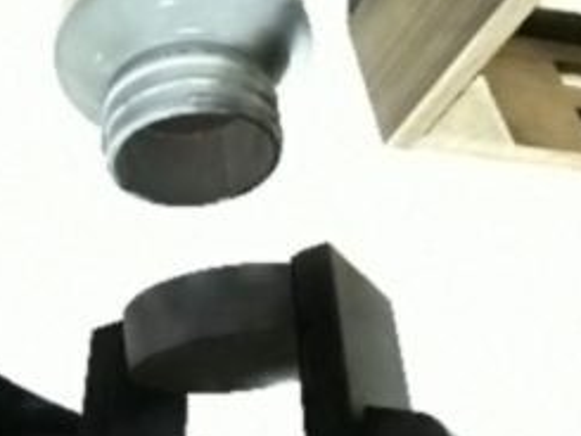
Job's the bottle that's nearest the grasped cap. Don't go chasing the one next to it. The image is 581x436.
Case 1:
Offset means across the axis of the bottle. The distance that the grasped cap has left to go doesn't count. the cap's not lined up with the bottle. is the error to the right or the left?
to the right

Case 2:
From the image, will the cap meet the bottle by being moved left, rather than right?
Yes

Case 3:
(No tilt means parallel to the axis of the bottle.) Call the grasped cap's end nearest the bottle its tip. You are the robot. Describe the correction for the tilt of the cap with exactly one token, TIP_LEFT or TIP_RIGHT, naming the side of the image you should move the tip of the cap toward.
TIP_RIGHT

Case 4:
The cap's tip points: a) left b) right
a

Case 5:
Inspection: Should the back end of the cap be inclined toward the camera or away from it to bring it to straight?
The back end should be inclined 6° toward the camera.

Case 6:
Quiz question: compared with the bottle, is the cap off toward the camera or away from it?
Away from it
